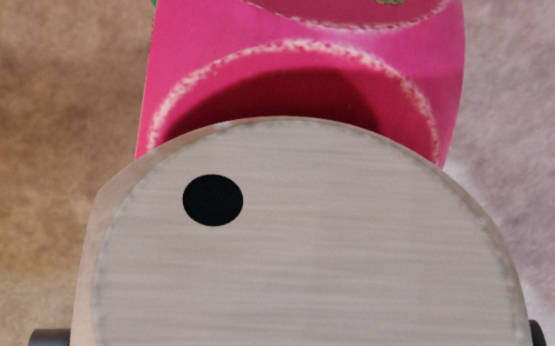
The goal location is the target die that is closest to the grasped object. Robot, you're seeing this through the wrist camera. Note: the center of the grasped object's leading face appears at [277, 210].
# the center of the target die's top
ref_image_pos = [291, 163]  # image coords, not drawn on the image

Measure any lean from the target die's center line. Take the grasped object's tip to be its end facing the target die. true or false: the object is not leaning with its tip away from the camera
true
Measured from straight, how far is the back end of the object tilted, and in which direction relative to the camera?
13°, away from the camera
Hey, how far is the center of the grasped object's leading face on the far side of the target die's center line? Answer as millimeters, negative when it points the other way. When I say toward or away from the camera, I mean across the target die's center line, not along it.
-0.2
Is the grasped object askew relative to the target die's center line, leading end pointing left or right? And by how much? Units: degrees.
0°
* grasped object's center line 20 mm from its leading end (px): [280, 339]
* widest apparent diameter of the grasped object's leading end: 330 px
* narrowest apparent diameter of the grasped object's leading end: 178 px
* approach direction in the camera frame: [0.02, -0.58, 0.81]
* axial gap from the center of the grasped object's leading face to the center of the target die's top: 10.4 mm
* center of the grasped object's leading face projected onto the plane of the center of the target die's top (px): [275, 163]
